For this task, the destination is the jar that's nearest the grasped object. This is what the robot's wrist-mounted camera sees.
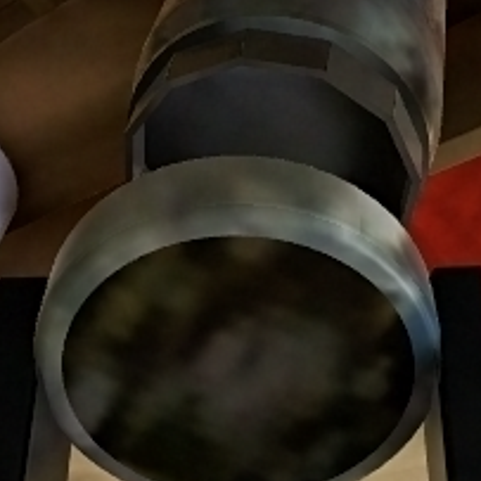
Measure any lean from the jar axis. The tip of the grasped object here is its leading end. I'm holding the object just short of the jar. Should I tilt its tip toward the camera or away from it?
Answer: Toward the camera.

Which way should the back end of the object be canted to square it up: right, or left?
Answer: It should be canted left.
